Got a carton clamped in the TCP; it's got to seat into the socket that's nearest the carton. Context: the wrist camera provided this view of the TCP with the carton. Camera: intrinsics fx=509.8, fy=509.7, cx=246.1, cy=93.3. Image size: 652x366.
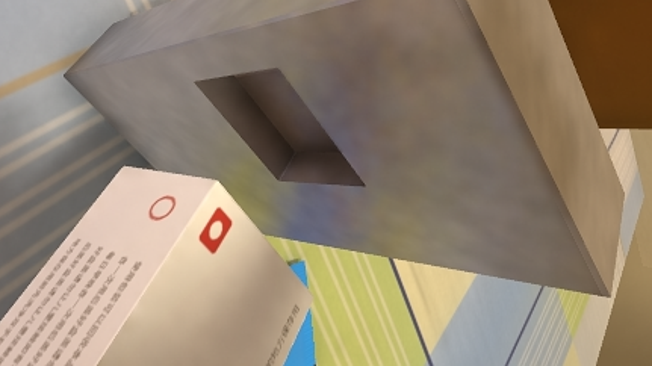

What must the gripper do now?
Turn the carton 6° anticlockwise, as seen from its tail end. Move the carton 5 mm away from the viewer. Then push it straight in.
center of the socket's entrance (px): (278, 133)
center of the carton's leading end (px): (219, 230)
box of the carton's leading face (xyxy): [122, 164, 316, 296]
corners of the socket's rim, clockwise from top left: (193, 81), (278, 67), (366, 187), (278, 181)
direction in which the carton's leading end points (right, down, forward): [0.49, -0.70, 0.52]
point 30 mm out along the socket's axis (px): (209, 245)
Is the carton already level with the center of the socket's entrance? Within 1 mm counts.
no
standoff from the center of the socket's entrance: 28 mm
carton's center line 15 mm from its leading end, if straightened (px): (175, 301)
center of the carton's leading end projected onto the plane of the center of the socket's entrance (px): (284, 123)
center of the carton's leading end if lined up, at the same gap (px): (214, 236)
